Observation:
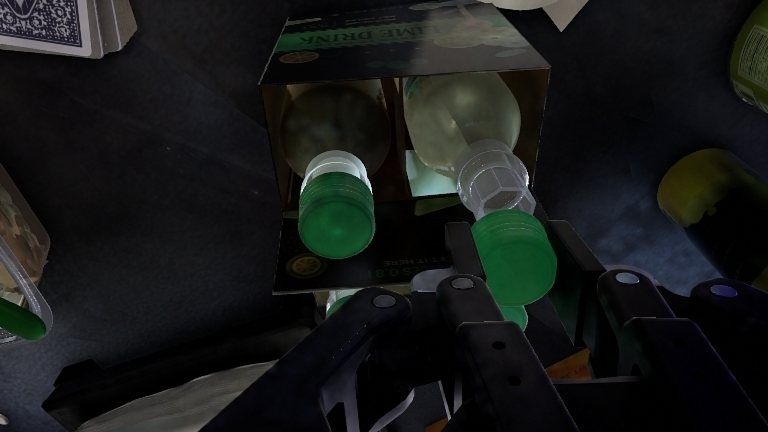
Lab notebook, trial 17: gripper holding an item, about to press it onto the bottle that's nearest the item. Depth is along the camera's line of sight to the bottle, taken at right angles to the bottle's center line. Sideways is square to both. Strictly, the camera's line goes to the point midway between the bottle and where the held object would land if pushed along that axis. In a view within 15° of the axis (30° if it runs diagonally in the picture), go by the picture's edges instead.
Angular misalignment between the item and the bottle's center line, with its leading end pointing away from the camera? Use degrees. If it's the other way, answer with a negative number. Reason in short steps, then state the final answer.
If it were straight, the item would be seen about 40° from end-on
It's seen about 33° from end-on
Its rear end leans 40 - 33 = 7° nearer to the camera, so its leading end points further from the camera
So: 7

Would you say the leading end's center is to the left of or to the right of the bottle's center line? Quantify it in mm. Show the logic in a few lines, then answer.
Leading end at (504, 242), bottle at (506, 211)
Gap along the axis ≈ 12.6 mm
Pushed straight on, it lands at (494, 219)
Its miss has a component of 14.1 px to the left
Scale that way ≈ 3.07 px/mm
Offset = 14.1 / 3.07 = 4.6 mm
So: 4.6 mm left

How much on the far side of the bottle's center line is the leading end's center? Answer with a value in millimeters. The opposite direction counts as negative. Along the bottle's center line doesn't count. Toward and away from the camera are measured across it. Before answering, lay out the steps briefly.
Leading end at (504, 242), bottle at (506, 211)
Gap along the axis ≈ 12.6 mm
Pushed straight on, it lands at (494, 219)
Its miss has a component of 2.3 px further from the camera
Scale that way ≈ 2.39 px/mm
Offset = 2.3 / 2.39 = 1.0 mm
So: 1.0

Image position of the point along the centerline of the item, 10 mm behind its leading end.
(510, 259)

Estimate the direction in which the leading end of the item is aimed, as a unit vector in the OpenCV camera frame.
[0.02, -0.48, 0.88]

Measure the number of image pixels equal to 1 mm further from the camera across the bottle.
2.4

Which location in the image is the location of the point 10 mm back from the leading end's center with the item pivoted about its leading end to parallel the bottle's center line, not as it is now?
(513, 261)

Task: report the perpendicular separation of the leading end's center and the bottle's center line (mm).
4.7
